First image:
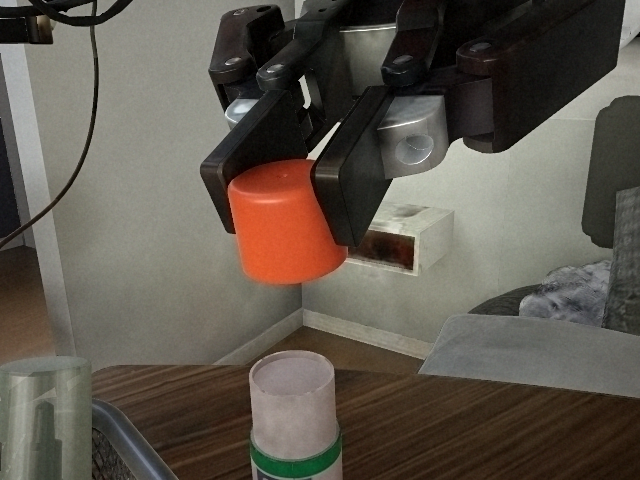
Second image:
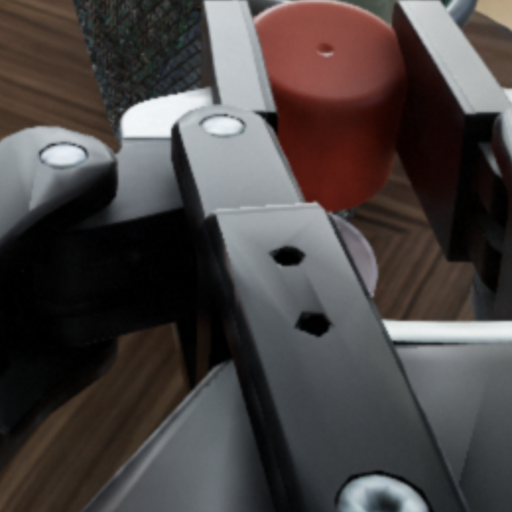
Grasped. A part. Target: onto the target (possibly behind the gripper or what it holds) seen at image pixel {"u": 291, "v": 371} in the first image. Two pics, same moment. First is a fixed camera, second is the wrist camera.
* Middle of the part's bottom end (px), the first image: (295, 257)
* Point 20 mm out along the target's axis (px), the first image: (287, 305)
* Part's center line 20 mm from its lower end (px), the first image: (283, 181)
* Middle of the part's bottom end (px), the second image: (309, 149)
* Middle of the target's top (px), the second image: (312, 264)
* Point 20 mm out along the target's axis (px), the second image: (325, 205)
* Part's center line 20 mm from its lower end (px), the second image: (324, 57)
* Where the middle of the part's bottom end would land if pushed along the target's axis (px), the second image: (289, 256)
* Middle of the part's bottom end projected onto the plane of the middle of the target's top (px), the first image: (301, 378)
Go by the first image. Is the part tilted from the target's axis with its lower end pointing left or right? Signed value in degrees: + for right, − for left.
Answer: 6
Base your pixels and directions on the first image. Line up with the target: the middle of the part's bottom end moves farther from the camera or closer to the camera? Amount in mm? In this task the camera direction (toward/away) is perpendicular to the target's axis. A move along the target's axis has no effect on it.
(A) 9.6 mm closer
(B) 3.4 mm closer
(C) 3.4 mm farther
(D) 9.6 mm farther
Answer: C
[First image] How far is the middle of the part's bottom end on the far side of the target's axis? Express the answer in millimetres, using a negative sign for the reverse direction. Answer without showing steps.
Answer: -3.4
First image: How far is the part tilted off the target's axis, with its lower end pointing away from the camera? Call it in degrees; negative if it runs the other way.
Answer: 7
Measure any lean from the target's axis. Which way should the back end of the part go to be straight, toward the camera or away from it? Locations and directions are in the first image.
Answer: Away from the camera, by 7°.
